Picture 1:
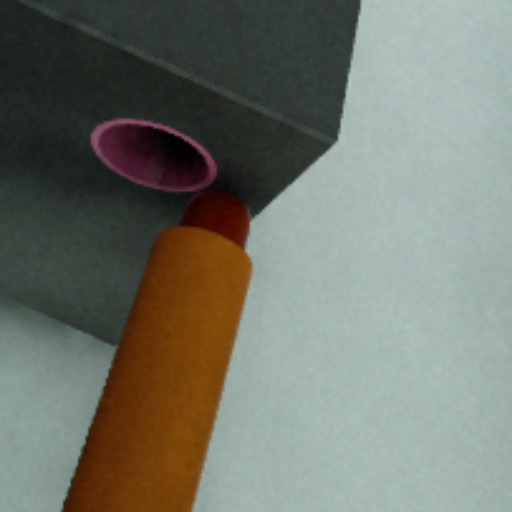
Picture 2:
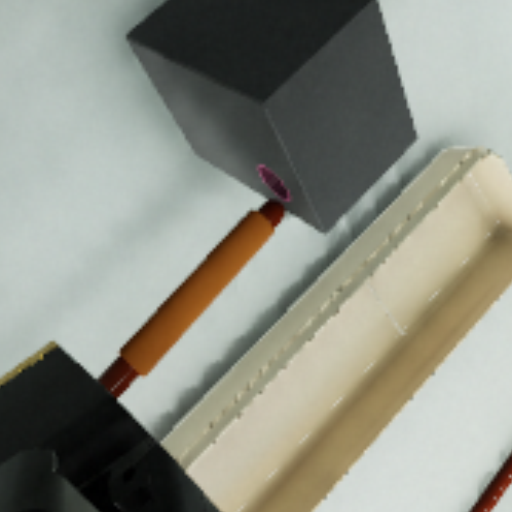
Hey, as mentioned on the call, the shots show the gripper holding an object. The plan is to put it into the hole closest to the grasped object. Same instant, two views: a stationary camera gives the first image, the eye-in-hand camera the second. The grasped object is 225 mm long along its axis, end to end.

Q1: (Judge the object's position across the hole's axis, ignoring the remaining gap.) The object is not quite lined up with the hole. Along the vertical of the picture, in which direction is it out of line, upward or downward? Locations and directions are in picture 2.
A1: Downward
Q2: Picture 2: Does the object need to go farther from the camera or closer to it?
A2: Closer to the camera, by 7.5 mm.
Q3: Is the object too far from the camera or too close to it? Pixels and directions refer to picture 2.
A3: Too far from the camera, by 7.5 mm.
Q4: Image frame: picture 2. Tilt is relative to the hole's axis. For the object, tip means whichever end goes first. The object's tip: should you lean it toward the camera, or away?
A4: toward
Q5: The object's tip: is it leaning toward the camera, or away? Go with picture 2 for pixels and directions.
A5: away
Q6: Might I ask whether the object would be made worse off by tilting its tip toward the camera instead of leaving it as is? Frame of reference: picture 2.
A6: No
